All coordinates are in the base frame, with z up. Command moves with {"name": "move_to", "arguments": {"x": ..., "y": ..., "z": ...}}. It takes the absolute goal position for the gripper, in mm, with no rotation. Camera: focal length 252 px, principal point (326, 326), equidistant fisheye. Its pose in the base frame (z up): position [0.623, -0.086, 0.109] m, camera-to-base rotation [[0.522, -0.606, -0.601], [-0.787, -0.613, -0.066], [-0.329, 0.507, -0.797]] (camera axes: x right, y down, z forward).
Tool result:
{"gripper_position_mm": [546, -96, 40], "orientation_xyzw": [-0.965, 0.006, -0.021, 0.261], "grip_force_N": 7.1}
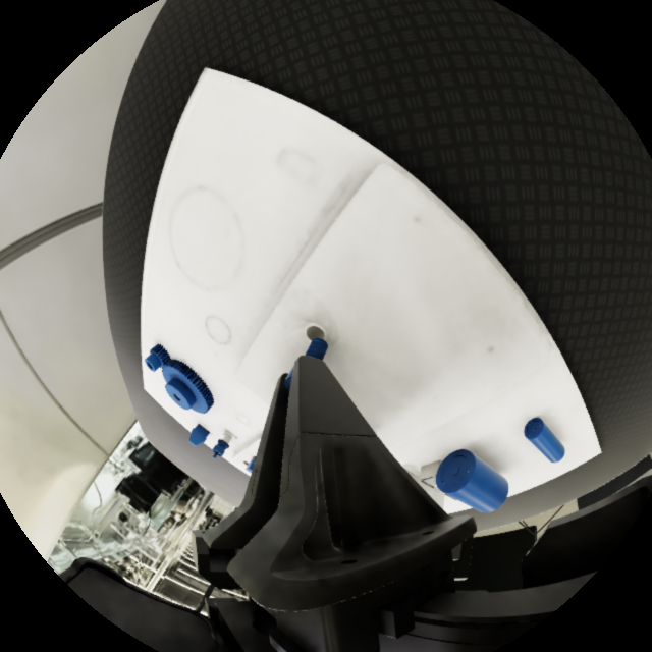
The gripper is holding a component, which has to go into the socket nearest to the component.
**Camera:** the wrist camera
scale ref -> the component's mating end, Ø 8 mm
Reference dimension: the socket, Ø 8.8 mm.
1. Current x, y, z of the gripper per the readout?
[546, -96, 40]

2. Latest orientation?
[-0.965, 0.006, -0.021, 0.261]
